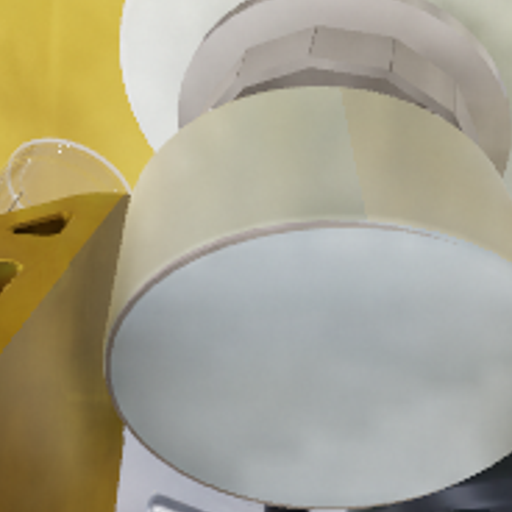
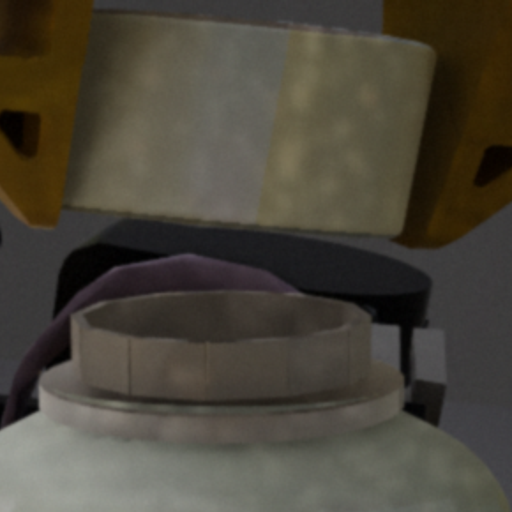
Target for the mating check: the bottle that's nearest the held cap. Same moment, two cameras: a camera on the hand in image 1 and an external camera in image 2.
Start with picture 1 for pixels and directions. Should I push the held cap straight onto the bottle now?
No. Tilt the held cap's tail end 7.9° left and 5.6° away from the camera, pivoting on its leading end. Then slide it straight on.
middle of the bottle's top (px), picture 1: (330, 180)
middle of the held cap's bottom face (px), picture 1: (319, 240)
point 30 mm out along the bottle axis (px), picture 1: (292, 372)
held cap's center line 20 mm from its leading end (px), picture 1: (322, 370)
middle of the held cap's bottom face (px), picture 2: (216, 224)
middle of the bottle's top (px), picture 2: (217, 315)
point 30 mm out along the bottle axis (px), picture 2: (215, 64)
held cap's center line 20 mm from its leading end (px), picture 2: (236, 56)
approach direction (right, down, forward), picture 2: [0.03, 0.97, 0.22]
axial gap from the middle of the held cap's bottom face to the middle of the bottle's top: 11.0 mm
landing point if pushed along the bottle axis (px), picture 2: (217, 314)
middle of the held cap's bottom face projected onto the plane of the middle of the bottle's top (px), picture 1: (331, 179)
